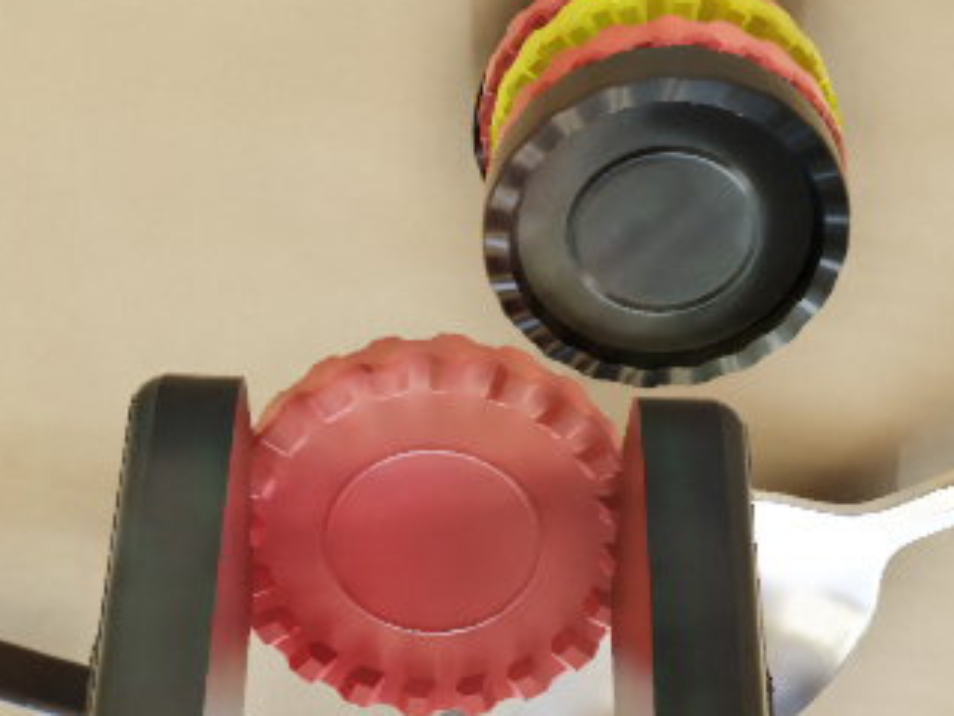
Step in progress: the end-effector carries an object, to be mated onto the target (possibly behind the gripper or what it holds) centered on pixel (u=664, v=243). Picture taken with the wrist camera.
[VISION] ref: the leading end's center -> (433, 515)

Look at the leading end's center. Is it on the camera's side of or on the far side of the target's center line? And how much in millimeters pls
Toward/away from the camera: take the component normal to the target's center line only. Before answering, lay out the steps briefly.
Leading end at (433, 515), target at (664, 243)
Gap along the axis ≈ 26.2 mm
Pushed straight on, it lands at (446, 324)
Its miss has a component of 74.1 px away from the camera
Scale that way ≈ 9.51 px/mm
Offset = 74.1 / 9.51 = 7.8 mm
Answer: Far side, 7.8 mm
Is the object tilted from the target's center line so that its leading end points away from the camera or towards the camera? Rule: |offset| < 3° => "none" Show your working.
Leading end at (433, 515)
10 mm back along its center line: (431, 587)
If it were straight, that would be at (427, 605)
The difference has a component of 16.3 px towards the camera
At about 10.07 px/mm, that's 16.3 / 10.07 = 1.6 mm
Its tail end leans asin(1.6 / 10) = 9° that way, so its leading end points away from the camera
Answer: Away
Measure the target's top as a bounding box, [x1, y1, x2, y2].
[481, 75, 854, 392]
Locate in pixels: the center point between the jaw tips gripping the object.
(436, 440)
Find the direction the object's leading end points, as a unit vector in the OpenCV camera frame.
[0.03, -0.46, 0.89]
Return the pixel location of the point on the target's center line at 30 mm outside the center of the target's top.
(692, 463)
